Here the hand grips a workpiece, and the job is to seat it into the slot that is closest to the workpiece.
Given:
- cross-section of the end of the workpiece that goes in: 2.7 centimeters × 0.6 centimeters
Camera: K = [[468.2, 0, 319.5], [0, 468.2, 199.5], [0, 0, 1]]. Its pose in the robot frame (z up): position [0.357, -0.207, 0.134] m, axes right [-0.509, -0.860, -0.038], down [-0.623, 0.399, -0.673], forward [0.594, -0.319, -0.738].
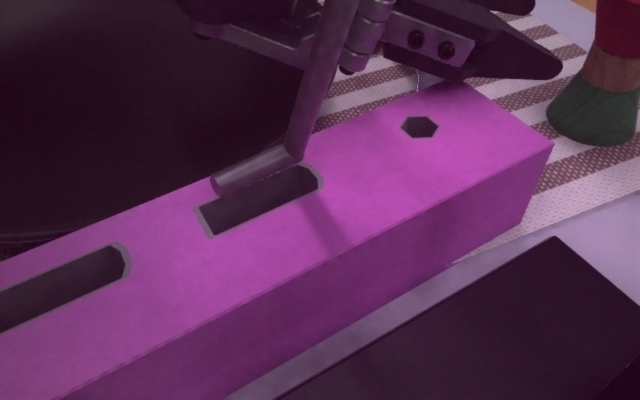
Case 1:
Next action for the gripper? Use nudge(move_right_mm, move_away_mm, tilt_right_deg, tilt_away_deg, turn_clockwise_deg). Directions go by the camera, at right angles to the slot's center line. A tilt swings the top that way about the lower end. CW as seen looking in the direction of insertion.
nudge(-0.5, -4.2, -12, 17, 6)
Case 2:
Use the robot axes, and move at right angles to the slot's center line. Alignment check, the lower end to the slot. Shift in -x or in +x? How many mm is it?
-x, 4 mm
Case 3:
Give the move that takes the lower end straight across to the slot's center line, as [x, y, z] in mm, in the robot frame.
[-3.8, 1.8, 0.0]
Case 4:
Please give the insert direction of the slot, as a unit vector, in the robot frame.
[0.00, 0.00, -1.00]
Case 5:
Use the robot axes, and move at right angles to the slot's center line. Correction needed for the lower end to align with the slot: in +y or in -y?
+y
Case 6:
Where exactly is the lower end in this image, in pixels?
(259, 172)
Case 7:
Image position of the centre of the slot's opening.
(261, 196)
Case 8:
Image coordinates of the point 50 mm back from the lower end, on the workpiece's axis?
(292, 28)
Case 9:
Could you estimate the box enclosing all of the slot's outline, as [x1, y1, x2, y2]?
[199, 164, 317, 235]
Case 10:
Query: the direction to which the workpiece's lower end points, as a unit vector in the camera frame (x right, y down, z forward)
[-0.23, 0.47, 0.85]
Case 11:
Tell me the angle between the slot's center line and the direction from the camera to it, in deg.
44 degrees
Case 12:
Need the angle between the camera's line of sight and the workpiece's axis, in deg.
32 degrees
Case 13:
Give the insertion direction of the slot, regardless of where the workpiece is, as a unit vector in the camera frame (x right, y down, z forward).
[0.04, 0.67, 0.74]
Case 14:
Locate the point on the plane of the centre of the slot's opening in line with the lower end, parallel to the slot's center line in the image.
(261, 185)
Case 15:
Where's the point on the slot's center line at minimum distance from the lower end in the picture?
(259, 183)
